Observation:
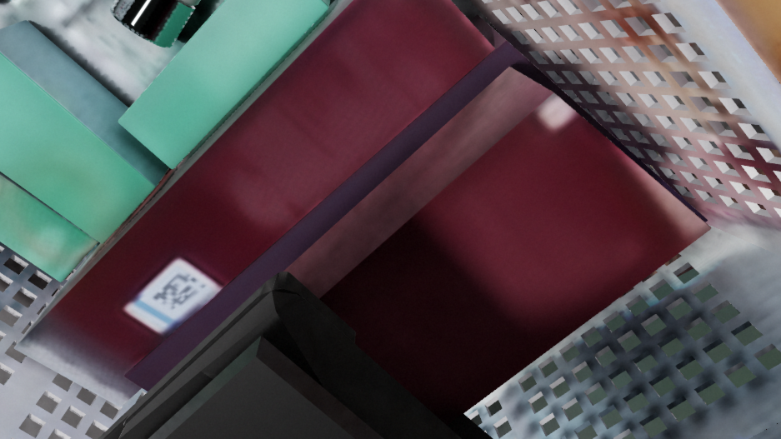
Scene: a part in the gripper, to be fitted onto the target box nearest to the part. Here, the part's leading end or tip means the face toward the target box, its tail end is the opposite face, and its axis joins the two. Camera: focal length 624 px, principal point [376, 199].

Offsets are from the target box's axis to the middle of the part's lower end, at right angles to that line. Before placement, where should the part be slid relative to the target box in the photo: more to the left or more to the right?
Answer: It should be slid more to the right.
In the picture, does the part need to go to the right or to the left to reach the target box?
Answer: It needs to go to the right.
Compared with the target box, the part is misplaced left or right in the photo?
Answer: Left
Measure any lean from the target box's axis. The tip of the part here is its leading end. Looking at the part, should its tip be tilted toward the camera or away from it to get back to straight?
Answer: toward
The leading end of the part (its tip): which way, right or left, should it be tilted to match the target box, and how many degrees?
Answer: Left, 2.2°
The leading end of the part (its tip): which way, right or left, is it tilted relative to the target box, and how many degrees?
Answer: Right, 2.2°
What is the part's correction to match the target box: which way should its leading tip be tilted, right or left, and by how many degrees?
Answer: Left, 2.2 degrees
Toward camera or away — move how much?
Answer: 5 mm toward the camera.
